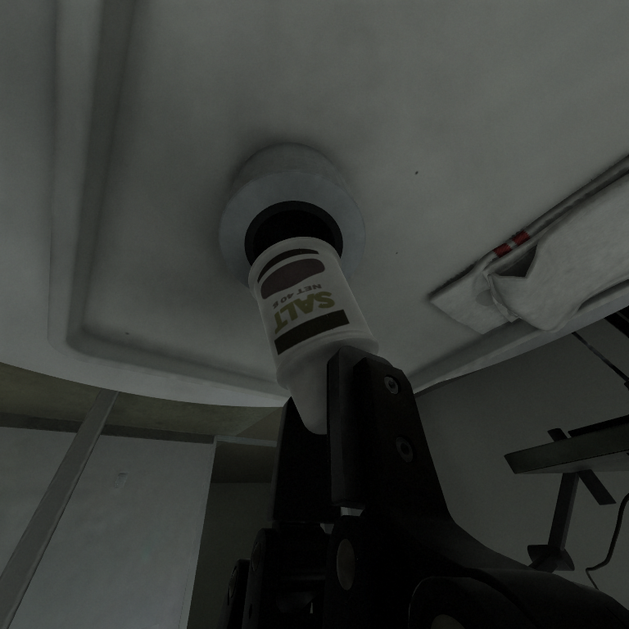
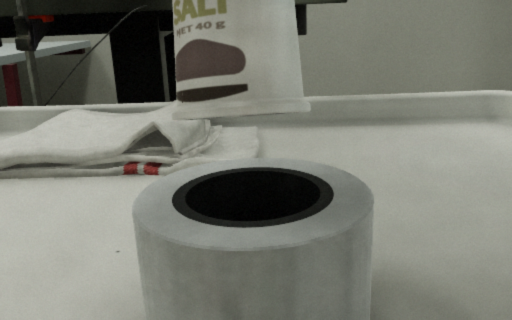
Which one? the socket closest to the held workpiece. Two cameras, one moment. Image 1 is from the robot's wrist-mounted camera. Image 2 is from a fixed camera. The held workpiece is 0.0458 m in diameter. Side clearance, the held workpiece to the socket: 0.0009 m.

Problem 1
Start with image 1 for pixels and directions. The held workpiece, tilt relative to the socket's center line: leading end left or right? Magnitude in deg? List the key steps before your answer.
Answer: Leading end at (296, 276)
30 mm back along its center line: (314, 325)
If it were straight, that would be at (299, 323)
The difference has a component of 14.7 px right
At about 2.42 px/mm, that's 14.7 / 2.42 = 6.1 mm
Its tail end leans asin(6.1 / 30) = 12° that way, so its leading end points left
So: Left, 12 degrees
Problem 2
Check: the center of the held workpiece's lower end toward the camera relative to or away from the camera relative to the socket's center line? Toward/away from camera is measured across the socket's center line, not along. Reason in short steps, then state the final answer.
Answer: Image 1: leading end at (296, 276), socket at (294, 250)
Image 2: leading end at (241, 116), socket at (252, 192)
Let g be the gap along the axis, d the offset away from image 1's camera, and s the offset to the right in image 1
s ≈ -0.4 mm
In image 1 it looks 12.3 mm out along the axis: 0.54 g + 0.84 d = 12.3
In image 2 it looks 25.5 mm out along the axis: 0.93 g + 0.21 d + 0.3 s = 25.5
Solving: g = 28.4 mm, d = -3.6 mm
So: Toward
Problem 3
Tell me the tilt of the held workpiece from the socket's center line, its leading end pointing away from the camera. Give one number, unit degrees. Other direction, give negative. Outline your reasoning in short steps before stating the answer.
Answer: Leading end at (296, 276)
30 mm back along its center line: (314, 325)
If it were straight, that would be at (299, 323)
The difference has a component of 5.1 px away from the camera
At about 1.56 px/mm, that's 5.1 / 1.56 = 3.3 mm
Its tail end leans asin(3.3 / 30) = 6° that way, so its leading end points toward the camera
So: -6
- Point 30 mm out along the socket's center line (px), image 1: (297, 284)
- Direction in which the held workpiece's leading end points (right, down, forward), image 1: [-0.30, -0.77, 0.56]
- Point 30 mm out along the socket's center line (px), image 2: (249, 109)
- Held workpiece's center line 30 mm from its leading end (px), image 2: (235, 24)
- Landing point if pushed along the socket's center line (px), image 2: (245, 195)
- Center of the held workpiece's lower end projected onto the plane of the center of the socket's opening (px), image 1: (293, 245)
